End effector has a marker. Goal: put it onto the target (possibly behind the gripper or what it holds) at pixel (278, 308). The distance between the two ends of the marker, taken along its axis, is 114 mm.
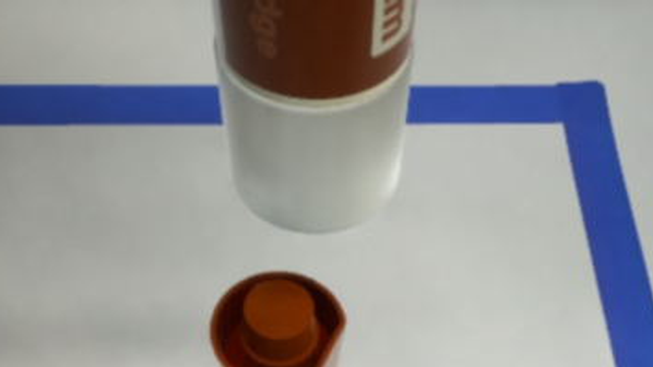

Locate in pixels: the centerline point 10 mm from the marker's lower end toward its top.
(314, 94)
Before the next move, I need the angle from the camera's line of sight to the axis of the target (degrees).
31
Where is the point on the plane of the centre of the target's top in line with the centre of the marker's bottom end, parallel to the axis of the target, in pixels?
(308, 300)
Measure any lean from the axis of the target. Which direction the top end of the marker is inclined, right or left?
It is inclined to the left.
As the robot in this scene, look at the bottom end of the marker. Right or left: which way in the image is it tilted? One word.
right
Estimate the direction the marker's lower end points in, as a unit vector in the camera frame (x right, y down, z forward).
[-0.05, 0.48, 0.88]
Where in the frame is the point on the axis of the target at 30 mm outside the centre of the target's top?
(277, 151)
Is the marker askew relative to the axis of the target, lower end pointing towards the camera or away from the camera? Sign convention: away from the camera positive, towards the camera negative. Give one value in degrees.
-3
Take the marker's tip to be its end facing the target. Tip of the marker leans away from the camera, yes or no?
No
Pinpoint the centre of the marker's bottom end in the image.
(314, 168)
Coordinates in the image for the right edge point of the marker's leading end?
(399, 169)
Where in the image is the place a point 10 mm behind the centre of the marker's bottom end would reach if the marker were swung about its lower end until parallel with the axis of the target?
(317, 98)
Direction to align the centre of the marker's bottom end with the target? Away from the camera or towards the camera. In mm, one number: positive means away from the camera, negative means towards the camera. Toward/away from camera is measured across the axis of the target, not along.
-1.4
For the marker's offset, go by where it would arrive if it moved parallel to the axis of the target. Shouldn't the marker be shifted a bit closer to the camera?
Yes
